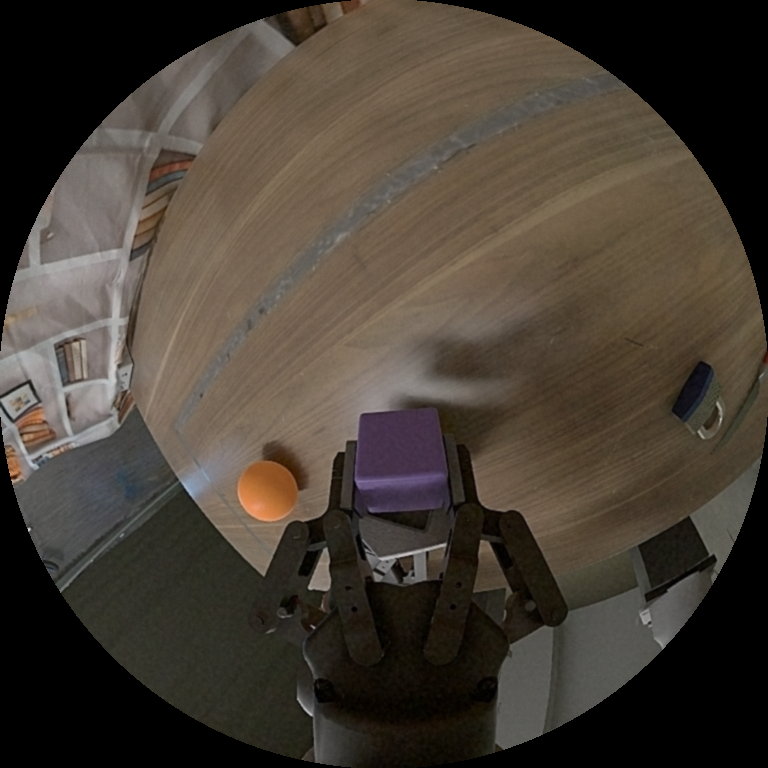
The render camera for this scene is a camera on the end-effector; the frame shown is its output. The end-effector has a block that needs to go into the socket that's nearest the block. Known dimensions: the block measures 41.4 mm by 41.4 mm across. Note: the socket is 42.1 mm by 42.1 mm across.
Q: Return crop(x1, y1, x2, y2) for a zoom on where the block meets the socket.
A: crop(290, 400, 460, 570)
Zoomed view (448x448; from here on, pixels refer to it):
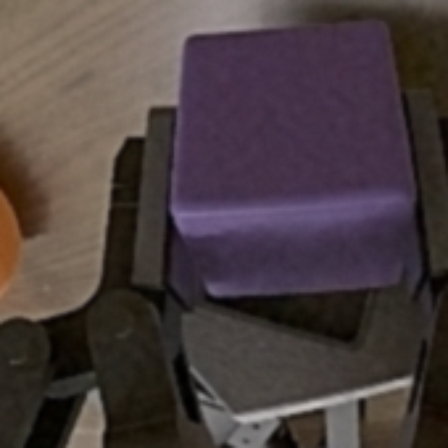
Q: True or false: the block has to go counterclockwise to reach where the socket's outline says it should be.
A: False.
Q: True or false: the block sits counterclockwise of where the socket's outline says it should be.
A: True.
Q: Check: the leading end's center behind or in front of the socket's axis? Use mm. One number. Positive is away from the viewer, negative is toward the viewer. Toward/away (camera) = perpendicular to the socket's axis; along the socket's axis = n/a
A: 2.8
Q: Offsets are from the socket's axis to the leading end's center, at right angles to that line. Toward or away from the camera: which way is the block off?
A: Away from the camera
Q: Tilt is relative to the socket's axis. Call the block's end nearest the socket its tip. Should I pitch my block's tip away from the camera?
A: Yes.
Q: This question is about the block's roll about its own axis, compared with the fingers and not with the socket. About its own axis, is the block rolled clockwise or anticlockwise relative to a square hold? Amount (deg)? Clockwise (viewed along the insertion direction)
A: Anticlockwise, 0.8 deg
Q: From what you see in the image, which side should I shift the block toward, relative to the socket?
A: The left
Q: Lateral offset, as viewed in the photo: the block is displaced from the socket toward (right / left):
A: Right
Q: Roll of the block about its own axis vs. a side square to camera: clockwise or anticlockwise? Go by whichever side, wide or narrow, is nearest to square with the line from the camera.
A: Clockwise
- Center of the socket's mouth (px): (295, 240)
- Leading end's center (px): (300, 211)
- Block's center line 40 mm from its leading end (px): (288, 110)
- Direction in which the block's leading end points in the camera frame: [0.12, 0.74, 0.66]
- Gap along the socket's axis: 12.9 mm
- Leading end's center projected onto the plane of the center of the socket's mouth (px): (301, 229)
